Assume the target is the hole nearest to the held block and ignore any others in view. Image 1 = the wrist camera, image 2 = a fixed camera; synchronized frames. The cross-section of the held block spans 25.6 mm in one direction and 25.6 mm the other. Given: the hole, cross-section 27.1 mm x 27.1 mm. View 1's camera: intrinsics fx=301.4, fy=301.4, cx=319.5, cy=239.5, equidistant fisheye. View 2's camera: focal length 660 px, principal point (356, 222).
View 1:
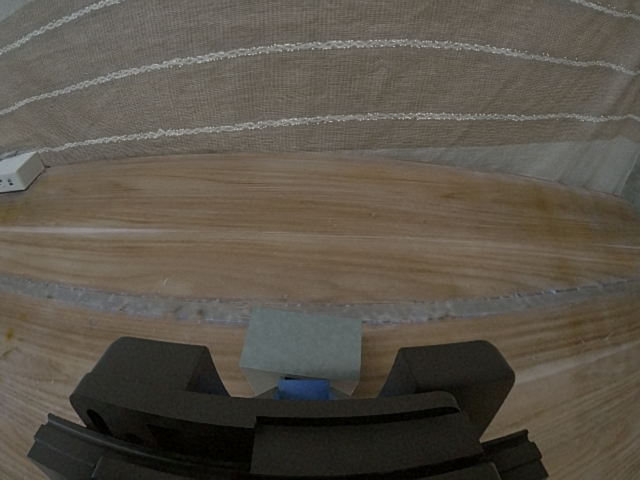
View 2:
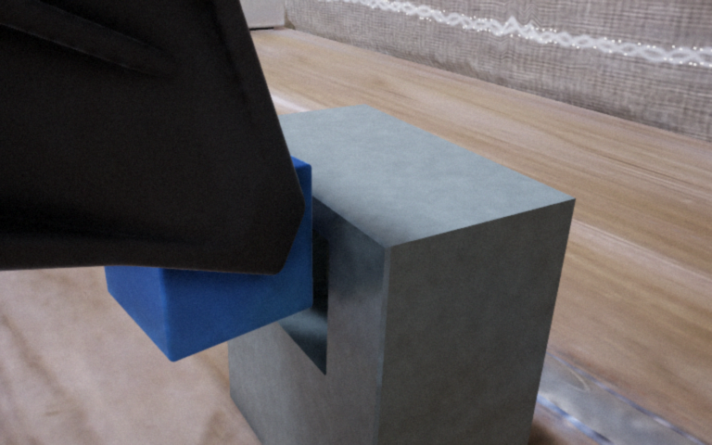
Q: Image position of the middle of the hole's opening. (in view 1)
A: (304, 385)
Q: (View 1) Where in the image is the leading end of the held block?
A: (304, 385)
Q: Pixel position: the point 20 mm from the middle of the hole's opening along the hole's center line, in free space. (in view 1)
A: (300, 417)
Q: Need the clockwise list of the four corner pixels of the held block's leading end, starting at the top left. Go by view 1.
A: (278, 379), (329, 379), (326, 391), (282, 391)
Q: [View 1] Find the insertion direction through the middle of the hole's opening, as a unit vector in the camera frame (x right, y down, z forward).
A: [0.10, -0.72, 0.69]
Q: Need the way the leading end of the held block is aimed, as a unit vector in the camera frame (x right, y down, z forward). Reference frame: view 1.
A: [-0.02, -0.73, 0.68]
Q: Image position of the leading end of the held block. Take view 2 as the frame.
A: (270, 213)
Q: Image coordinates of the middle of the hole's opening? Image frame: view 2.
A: (291, 277)
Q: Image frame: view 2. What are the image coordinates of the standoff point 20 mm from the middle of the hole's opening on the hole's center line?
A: (186, 305)
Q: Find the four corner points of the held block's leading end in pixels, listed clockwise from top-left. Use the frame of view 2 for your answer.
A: (229, 124), (313, 164), (314, 308), (237, 251)
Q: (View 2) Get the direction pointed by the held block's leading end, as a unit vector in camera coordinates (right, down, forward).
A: [0.78, -0.25, 0.58]
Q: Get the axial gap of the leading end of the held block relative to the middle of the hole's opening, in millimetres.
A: 4.1 mm
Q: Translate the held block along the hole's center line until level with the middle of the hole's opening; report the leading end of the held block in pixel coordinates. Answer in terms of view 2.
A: (292, 209)
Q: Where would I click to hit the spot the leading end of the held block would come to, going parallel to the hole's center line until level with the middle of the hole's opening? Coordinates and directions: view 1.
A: (305, 378)
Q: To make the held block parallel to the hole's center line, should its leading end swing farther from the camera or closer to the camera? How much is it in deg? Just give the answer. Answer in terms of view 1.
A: 0°
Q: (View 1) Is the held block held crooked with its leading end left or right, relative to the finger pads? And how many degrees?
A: 0°
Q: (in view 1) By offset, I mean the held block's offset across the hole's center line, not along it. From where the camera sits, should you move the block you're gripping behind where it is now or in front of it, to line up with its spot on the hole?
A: Behind
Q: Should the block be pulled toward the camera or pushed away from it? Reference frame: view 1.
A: pushed
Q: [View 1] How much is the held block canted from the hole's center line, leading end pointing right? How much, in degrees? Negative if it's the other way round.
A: -7
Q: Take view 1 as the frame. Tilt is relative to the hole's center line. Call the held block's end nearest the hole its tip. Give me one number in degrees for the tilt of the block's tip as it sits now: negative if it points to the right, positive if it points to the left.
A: +7°
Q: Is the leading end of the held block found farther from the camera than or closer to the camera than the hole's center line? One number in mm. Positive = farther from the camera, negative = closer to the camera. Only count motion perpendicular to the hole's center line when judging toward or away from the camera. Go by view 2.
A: -7.3
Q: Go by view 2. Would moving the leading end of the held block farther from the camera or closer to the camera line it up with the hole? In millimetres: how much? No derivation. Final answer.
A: Farther, 7.3 mm
